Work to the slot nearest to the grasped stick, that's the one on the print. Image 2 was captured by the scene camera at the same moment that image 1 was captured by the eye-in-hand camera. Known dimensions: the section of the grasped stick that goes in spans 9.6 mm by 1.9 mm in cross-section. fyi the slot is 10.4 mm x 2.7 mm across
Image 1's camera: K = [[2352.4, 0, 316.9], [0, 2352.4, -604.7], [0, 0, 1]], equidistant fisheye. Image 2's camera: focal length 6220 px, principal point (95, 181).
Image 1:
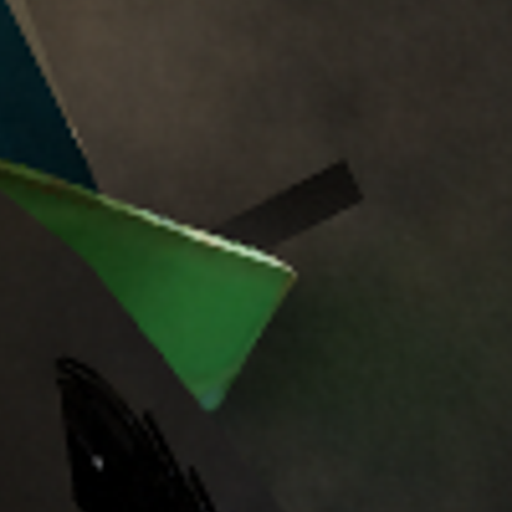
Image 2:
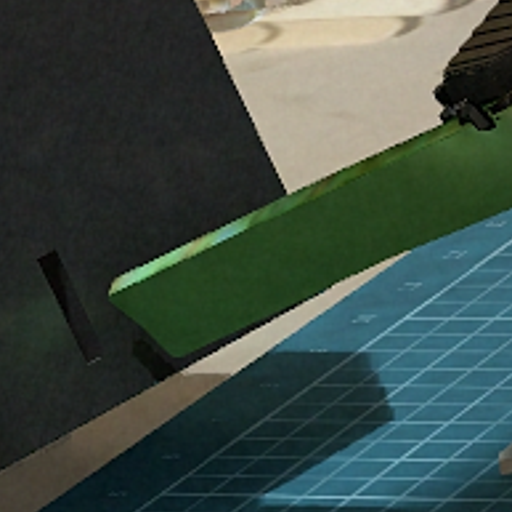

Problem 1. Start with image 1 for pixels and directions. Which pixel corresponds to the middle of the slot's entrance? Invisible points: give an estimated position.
(277, 219)
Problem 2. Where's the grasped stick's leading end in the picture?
(245, 335)
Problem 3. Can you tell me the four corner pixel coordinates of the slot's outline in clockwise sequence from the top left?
(192, 238), (345, 158), (364, 199), (209, 279)
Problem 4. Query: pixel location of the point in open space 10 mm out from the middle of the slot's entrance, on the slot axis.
(205, 196)
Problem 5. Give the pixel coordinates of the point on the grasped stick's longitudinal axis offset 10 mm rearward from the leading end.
(173, 316)
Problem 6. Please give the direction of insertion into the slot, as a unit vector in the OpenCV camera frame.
[0.37, 0.43, 0.82]
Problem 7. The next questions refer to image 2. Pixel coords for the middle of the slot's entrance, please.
(71, 307)
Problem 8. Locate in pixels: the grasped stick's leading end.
(141, 321)
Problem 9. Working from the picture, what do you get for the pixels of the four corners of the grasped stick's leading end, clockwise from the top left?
(107, 282), (180, 343), (175, 359), (101, 298)
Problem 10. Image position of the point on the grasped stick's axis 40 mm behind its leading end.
(452, 175)
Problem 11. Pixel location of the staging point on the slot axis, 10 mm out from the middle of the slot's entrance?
(147, 273)
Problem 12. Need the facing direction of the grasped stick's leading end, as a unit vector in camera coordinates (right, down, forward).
[-0.65, 0.32, 0.68]
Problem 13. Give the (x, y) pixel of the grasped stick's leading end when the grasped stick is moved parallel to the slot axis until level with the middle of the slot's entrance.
(129, 326)
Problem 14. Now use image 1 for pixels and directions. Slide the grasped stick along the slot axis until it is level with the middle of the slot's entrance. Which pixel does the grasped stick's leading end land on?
(256, 337)
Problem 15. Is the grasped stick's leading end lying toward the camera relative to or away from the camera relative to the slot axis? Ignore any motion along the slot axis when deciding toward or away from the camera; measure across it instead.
toward
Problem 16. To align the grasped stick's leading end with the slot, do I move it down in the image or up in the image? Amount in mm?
up, 6.9 mm
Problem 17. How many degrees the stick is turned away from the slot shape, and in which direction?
33° counterclockwise
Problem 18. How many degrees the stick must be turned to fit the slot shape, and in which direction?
33° clockwise
